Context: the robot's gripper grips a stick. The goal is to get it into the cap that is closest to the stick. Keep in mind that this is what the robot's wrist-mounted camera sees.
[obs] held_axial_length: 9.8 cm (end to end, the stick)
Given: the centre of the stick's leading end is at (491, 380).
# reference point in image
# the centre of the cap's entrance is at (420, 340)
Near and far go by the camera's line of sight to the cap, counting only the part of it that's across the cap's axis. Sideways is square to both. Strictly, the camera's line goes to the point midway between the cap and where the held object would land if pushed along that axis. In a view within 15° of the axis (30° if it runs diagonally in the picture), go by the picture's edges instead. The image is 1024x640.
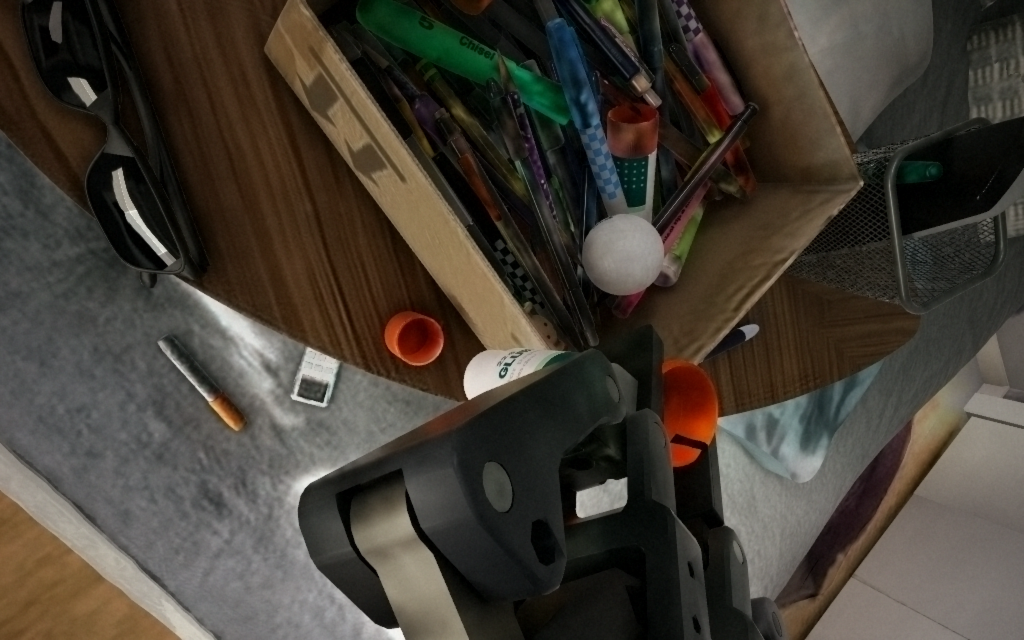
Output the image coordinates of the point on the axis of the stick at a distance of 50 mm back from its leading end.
(568, 394)
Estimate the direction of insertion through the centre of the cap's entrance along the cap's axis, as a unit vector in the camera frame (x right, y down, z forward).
[-0.43, -0.12, 0.90]
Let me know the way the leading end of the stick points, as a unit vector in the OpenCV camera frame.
[-0.51, 0.00, 0.86]
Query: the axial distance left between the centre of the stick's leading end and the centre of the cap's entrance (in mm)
103.8 mm
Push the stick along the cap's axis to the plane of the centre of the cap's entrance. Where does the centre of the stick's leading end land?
(412, 339)
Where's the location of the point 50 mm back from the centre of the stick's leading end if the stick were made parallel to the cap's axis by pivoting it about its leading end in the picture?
(555, 414)
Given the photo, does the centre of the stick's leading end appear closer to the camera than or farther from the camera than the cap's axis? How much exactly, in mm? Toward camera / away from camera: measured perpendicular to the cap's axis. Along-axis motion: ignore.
Closer, 3.9 mm
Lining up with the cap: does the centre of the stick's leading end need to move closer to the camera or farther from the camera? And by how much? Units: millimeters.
Farther, 3.9 mm
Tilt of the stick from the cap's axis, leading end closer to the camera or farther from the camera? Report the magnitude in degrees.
Closer, 1°
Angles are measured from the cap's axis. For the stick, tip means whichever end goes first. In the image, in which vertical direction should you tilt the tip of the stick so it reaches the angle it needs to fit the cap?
Up
